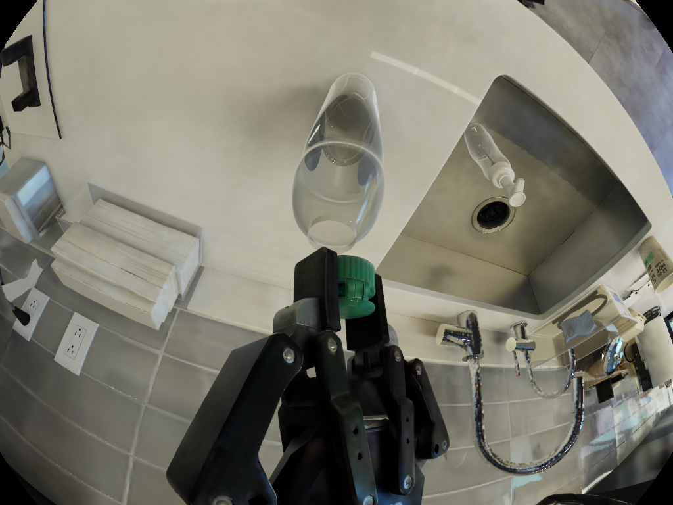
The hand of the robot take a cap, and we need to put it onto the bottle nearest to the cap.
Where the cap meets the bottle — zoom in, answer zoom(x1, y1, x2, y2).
zoom(260, 180, 420, 340)
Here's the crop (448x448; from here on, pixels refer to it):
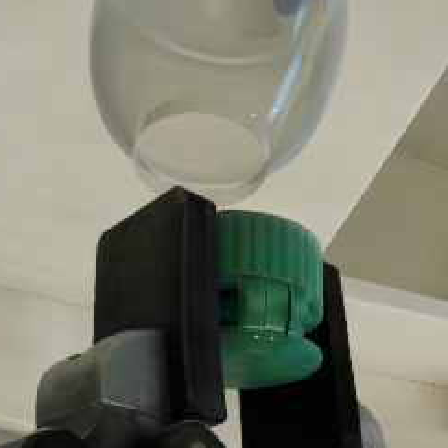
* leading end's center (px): (235, 251)
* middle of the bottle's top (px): (202, 146)
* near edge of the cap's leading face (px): (243, 209)
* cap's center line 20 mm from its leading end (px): (233, 362)
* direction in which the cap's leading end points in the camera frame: [0.02, -0.87, 0.50]
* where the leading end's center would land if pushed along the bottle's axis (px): (240, 191)
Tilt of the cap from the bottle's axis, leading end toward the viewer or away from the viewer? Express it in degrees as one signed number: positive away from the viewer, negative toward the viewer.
-11.1
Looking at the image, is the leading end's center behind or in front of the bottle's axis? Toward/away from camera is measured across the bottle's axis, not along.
behind
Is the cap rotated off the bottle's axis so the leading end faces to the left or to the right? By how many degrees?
left, 4.3 degrees
